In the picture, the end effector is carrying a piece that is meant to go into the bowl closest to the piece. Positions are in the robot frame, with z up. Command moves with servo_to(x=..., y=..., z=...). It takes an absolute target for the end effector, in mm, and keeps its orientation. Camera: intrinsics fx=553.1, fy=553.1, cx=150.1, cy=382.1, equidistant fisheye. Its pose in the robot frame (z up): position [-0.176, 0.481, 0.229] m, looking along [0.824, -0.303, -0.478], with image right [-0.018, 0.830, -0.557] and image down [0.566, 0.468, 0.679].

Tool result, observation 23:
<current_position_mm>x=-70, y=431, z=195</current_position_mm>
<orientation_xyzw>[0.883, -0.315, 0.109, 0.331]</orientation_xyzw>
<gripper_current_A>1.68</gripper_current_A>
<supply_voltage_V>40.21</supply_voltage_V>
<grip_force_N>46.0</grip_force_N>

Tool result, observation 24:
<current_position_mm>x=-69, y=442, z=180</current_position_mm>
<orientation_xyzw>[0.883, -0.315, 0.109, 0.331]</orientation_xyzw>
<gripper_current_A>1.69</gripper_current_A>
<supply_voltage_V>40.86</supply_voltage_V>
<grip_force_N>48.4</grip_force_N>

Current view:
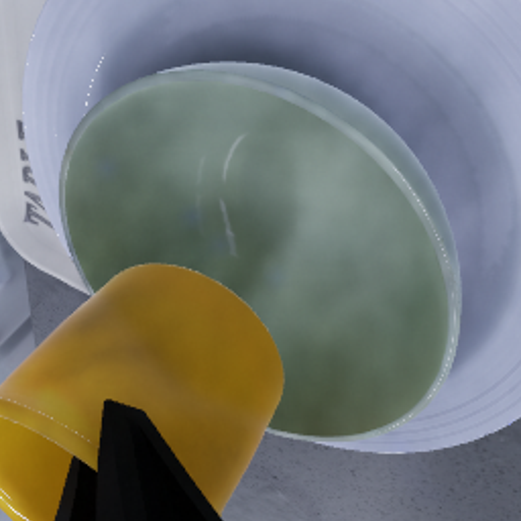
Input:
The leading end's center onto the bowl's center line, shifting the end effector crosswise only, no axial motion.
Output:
servo_to(x=-92, y=449, z=180)

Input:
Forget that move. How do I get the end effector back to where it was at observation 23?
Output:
servo_to(x=-70, y=431, z=195)
